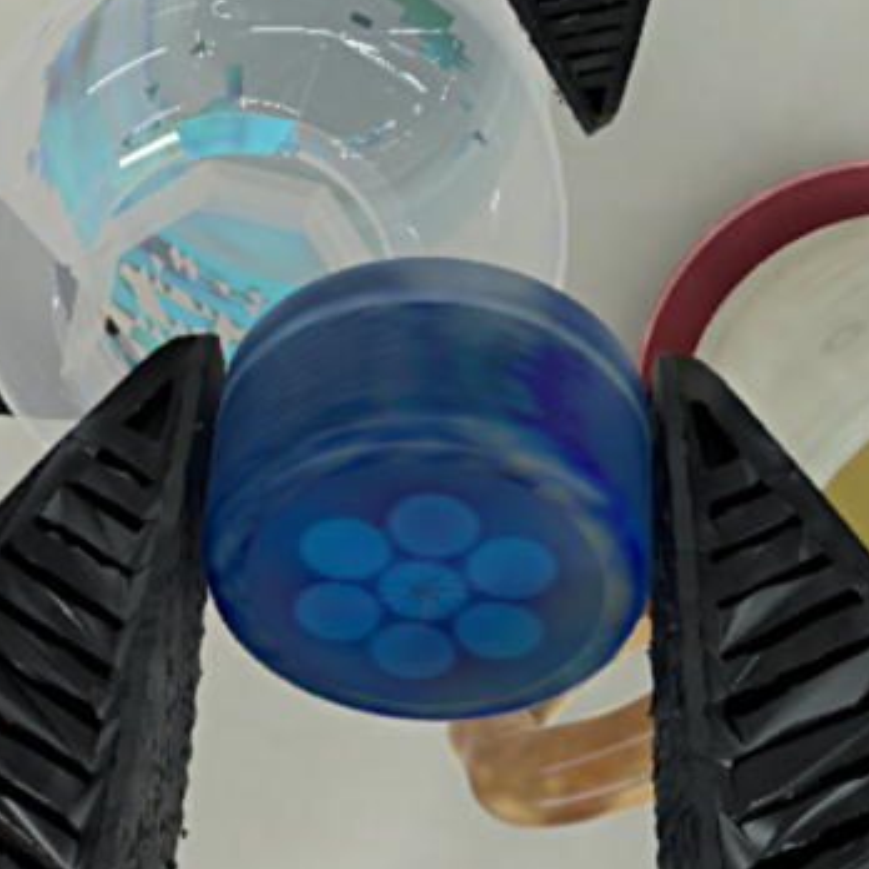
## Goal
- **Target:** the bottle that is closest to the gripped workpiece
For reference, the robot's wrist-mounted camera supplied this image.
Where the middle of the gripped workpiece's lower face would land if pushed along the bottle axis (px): [431, 386]
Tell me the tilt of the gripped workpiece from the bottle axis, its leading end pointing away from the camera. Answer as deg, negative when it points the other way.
-25
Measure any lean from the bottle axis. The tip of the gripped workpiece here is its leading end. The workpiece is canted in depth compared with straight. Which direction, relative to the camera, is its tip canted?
Toward the camera
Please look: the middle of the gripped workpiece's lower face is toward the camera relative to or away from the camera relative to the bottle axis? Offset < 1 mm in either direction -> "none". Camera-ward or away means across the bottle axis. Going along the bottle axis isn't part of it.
none
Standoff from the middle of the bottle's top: 8 mm
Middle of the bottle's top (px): [222, 350]
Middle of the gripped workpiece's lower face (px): [432, 417]
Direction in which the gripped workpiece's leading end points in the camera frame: [0.09, -0.62, 0.78]
